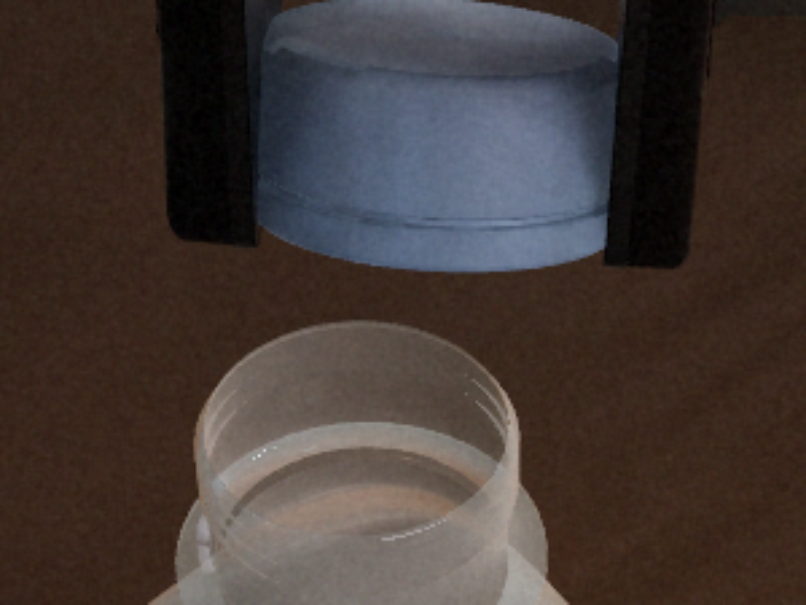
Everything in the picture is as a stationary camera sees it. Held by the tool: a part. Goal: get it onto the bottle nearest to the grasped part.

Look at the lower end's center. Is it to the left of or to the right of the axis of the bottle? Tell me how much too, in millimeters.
7.2 mm right
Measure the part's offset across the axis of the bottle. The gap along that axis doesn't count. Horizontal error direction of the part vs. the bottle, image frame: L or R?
R
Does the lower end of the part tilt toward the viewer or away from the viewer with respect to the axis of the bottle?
toward
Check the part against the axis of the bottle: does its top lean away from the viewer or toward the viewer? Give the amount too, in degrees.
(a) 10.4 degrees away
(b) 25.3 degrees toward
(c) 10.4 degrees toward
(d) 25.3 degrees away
d
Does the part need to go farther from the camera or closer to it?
Closer to the camera, by 11.5 mm.
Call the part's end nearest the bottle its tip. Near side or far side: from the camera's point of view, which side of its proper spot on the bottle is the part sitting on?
Far side
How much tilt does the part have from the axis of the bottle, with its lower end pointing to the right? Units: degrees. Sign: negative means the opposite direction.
-3.3
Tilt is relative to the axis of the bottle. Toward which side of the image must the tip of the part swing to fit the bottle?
Right
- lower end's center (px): (438, 217)
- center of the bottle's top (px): (358, 429)
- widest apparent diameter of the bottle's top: 324 px
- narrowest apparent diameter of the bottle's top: 228 px
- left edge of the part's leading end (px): (249, 209)
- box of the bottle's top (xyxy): [194, 319, 518, 548]
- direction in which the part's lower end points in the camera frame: [-0.11, 0.93, 0.36]
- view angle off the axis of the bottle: 43.6 degrees
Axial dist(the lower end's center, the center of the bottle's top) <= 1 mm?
no
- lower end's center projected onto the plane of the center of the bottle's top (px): (440, 332)
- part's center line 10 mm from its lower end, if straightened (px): (437, 127)
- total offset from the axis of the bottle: 13.6 mm
